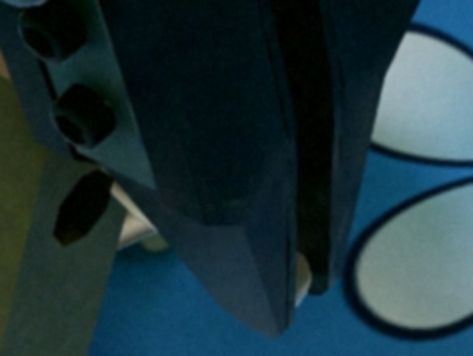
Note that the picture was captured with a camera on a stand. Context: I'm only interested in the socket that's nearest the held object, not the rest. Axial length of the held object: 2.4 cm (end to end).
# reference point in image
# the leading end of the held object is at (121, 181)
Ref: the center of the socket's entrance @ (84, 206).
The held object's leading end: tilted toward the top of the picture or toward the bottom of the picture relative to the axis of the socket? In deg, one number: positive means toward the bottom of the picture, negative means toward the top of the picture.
0

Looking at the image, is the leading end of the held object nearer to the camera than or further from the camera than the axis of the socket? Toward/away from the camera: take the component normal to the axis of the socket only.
nearer

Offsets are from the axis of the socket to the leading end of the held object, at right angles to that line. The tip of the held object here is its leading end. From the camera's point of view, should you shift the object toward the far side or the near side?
The far side

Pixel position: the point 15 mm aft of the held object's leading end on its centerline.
(231, 252)

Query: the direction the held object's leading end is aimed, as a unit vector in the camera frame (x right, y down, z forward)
[-0.73, -0.55, 0.41]

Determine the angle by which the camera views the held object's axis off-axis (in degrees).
65°

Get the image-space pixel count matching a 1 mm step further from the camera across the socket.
4.2

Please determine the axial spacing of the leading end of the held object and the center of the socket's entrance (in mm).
2.6 mm

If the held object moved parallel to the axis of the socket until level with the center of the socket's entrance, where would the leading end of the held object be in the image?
(102, 169)

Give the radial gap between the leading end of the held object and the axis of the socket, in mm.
4.5 mm
